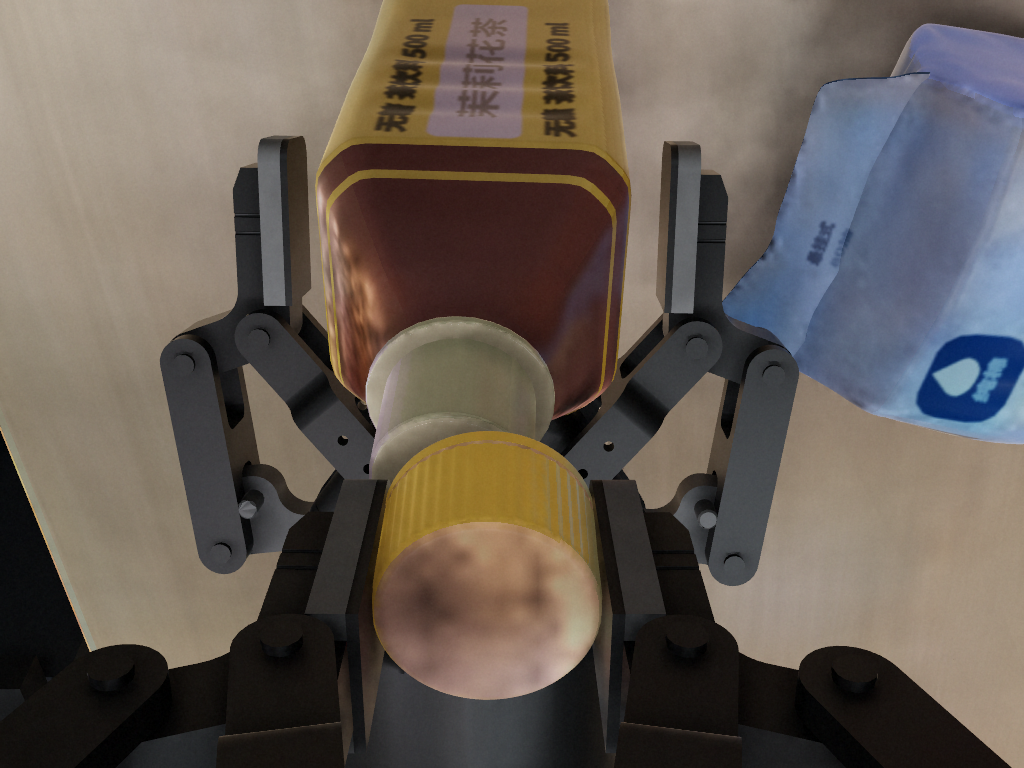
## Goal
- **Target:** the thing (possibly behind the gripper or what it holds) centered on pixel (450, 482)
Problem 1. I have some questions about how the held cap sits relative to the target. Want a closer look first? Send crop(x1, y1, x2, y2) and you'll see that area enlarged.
crop(250, 340, 630, 720)
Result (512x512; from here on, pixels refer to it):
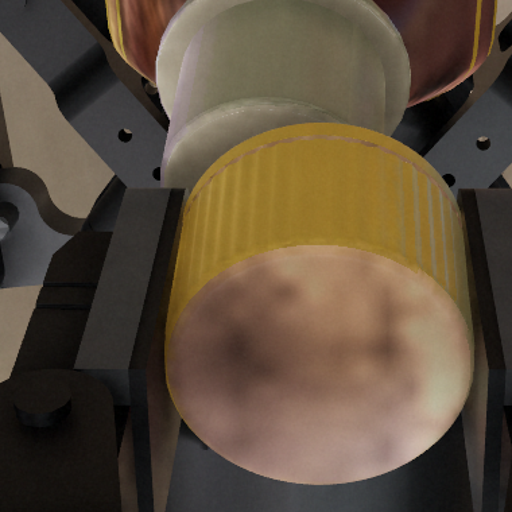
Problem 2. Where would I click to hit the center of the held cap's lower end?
[322, 244]
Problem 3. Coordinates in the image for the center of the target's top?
[270, 191]
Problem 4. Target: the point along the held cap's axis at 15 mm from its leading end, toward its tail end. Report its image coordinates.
[320, 327]
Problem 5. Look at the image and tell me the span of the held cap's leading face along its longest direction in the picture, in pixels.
285
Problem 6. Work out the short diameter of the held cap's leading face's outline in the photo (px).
235
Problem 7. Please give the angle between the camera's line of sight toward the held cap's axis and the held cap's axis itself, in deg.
35
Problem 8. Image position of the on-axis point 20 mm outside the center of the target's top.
[256, 316]
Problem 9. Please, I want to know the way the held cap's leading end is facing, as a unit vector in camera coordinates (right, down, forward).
[0.00, -0.47, 0.88]
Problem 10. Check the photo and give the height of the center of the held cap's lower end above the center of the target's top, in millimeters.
5.3
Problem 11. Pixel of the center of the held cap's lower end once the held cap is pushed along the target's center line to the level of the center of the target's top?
[324, 213]
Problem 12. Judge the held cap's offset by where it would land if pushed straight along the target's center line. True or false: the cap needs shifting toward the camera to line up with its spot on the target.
True
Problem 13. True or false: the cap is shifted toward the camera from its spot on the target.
False
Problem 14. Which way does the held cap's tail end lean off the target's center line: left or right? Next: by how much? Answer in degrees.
1 degree right
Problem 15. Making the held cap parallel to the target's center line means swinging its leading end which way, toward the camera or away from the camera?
toward
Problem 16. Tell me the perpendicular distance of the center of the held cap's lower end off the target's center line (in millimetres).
6.8
